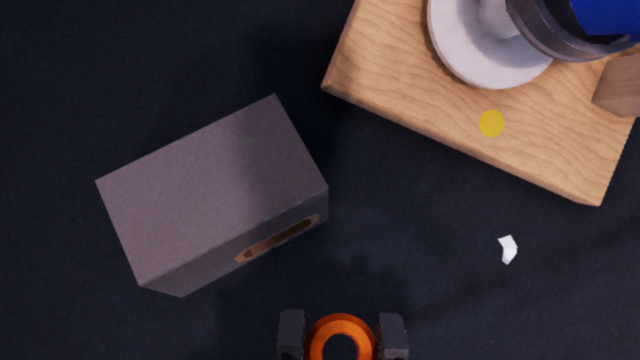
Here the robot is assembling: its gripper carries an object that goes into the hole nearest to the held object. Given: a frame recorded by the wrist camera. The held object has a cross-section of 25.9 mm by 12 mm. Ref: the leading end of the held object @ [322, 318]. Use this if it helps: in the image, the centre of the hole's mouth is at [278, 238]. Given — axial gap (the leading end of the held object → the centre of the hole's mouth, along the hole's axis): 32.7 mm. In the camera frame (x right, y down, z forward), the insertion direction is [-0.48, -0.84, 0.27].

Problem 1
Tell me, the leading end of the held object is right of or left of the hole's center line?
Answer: Right

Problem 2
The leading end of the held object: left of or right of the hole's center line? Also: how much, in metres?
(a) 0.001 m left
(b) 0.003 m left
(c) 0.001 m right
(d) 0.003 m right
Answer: c

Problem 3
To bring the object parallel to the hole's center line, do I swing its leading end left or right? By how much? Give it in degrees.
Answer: 0.2° left
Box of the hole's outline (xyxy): [242, 218, 311, 258]
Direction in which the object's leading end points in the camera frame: [-0.47, -0.84, 0.27]
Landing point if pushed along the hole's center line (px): [280, 238]
